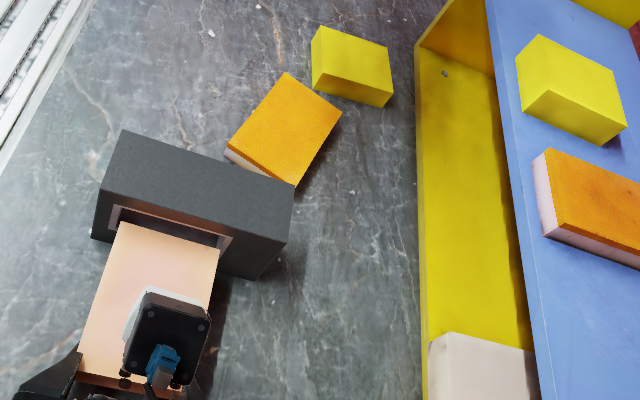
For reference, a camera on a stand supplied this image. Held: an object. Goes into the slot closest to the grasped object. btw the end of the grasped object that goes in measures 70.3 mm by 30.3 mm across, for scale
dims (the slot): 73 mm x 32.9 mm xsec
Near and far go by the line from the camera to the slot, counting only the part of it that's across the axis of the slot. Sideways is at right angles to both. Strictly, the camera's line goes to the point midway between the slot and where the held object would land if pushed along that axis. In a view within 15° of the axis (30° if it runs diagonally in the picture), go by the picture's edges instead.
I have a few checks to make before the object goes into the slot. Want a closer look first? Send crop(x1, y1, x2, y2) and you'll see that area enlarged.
crop(10, 100, 310, 400)
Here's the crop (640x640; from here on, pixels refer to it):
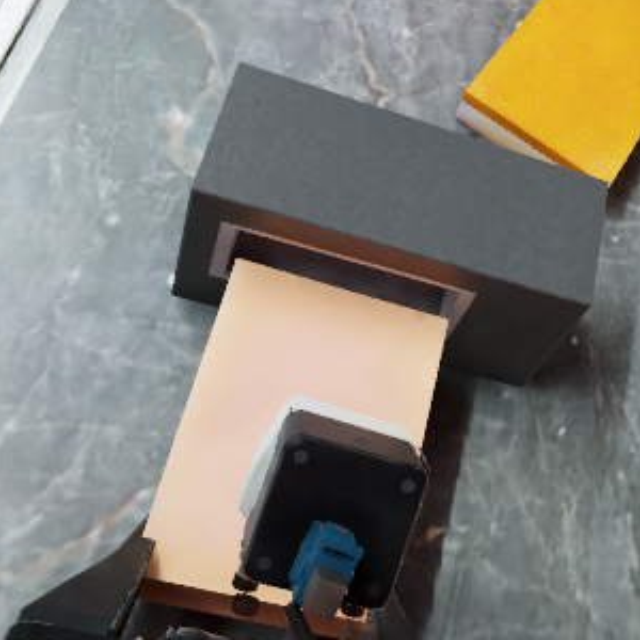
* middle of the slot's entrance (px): [341, 283]
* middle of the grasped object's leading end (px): [337, 306]
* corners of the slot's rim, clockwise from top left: [235, 228], [461, 292], [435, 333], [223, 275]
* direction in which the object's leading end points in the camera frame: [0.10, -0.84, 0.54]
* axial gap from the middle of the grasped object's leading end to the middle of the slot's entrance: 3 mm
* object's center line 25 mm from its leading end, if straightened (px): [318, 373]
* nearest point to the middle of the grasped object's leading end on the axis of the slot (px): [339, 292]
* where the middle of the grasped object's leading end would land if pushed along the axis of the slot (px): [339, 298]
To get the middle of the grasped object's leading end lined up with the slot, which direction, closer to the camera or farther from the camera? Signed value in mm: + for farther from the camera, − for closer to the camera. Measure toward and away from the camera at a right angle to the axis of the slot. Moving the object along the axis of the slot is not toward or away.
-10
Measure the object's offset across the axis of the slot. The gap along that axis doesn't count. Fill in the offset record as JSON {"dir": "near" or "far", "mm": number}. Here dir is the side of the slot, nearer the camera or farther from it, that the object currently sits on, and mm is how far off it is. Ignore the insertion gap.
{"dir": "far", "mm": 10}
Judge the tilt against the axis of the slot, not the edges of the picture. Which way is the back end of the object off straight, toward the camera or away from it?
Away from the camera, by 2°.
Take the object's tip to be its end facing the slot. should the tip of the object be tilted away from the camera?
yes
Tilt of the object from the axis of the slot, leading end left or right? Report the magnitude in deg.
0°
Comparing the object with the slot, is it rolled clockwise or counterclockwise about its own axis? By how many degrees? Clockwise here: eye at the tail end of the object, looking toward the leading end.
0°
